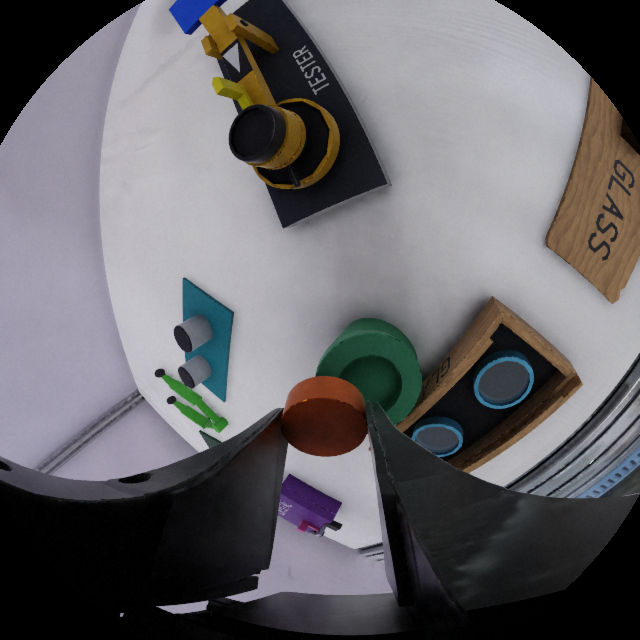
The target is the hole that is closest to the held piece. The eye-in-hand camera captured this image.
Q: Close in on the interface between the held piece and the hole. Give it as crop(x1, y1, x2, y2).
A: crop(170, 300, 450, 580)
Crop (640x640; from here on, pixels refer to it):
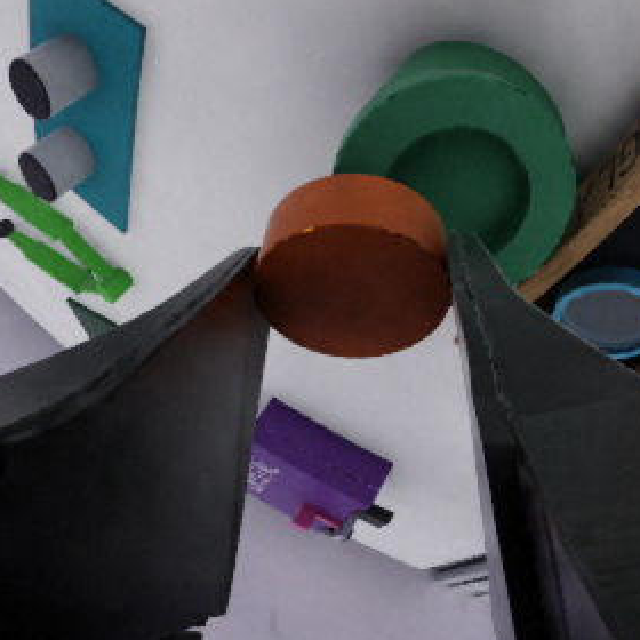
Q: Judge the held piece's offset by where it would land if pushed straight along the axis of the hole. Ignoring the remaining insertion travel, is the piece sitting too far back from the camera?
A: No.
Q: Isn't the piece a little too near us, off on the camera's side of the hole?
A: Yes
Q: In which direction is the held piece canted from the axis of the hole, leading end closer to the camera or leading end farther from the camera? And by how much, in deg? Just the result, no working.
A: 15° closer
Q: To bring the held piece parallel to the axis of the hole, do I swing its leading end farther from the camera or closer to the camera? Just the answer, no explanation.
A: Farther
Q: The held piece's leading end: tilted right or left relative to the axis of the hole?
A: Right
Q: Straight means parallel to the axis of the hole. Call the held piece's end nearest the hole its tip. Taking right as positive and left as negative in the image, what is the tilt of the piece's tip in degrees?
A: 4°
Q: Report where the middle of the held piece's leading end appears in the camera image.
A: [355, 246]
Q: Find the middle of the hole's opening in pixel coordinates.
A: [456, 200]
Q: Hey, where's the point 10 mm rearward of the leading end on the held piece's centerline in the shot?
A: [352, 281]
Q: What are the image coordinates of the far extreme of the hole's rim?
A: [466, 266]
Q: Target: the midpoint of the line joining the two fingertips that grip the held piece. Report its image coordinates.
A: [346, 226]
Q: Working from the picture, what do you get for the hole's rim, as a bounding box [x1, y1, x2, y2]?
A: [380, 126, 530, 267]
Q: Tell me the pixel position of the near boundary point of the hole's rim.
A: [445, 128]
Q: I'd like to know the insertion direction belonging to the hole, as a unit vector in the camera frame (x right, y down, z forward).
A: [0.04, -0.11, 0.99]
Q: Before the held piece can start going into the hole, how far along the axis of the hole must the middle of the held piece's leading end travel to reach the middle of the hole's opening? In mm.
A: 27.3 mm
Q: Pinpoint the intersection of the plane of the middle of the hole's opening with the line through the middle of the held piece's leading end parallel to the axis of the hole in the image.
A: [357, 197]
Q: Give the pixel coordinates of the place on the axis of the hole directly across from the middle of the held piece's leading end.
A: [475, 248]
